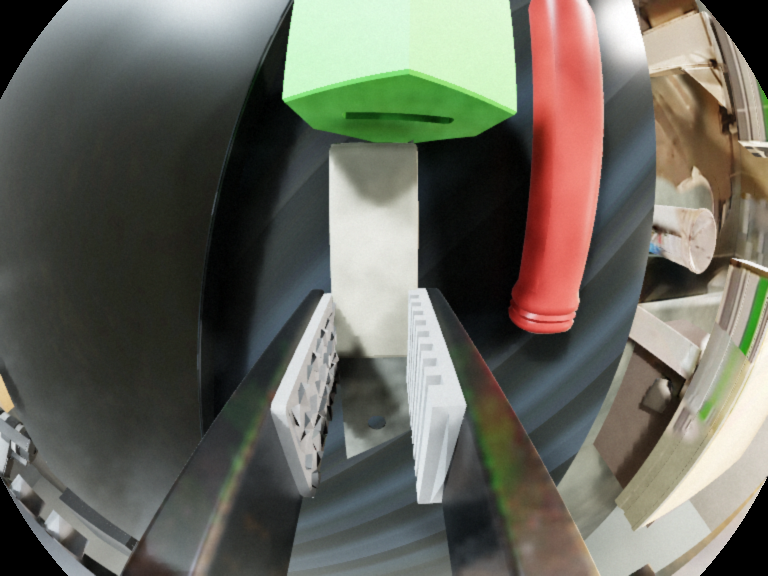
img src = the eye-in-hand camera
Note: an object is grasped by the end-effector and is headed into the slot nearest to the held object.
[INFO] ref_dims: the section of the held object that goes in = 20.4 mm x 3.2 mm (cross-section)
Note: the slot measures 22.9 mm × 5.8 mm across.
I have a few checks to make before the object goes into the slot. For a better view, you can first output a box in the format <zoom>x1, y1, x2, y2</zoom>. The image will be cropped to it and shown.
<zoom>210, 40, 600, 430</zoom>
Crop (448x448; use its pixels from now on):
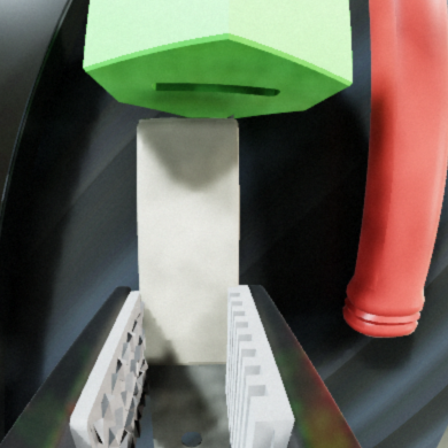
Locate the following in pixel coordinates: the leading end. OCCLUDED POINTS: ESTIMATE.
(189, 112)
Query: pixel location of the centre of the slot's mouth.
(216, 88)
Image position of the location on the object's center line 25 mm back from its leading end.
(187, 237)
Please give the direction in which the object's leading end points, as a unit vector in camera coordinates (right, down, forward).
[0.02, -0.98, -0.19]
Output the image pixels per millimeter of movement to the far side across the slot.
1.4
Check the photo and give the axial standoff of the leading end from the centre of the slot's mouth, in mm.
3.7
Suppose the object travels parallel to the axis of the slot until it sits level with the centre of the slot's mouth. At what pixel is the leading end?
(190, 95)
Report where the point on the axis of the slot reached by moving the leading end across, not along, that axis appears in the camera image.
(215, 107)
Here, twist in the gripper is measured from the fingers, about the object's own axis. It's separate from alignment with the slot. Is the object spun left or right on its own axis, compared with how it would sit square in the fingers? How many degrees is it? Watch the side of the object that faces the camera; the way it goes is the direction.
2.4° right
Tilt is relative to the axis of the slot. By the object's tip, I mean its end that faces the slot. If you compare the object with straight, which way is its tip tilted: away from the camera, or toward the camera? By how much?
Away from the camera, 7.0 degrees
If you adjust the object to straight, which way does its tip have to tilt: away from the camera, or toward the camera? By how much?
Toward the camera, 7.0 degrees
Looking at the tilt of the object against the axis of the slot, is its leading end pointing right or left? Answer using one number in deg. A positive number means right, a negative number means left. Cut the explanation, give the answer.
-0.8
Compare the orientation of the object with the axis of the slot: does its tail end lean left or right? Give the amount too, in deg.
0.8° right
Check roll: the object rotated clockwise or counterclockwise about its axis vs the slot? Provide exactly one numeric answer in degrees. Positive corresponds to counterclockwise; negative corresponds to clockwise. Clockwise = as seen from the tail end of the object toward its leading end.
-1.5
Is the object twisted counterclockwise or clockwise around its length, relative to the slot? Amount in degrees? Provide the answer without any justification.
1.5° clockwise
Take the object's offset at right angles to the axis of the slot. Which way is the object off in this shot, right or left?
It's off to the left.
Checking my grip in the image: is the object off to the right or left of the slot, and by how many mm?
Left, 4.8 mm
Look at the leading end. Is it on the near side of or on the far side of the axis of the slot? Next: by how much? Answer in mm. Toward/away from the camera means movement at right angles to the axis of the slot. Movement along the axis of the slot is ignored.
6.1 mm to the far side
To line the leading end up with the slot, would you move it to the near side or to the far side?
near side
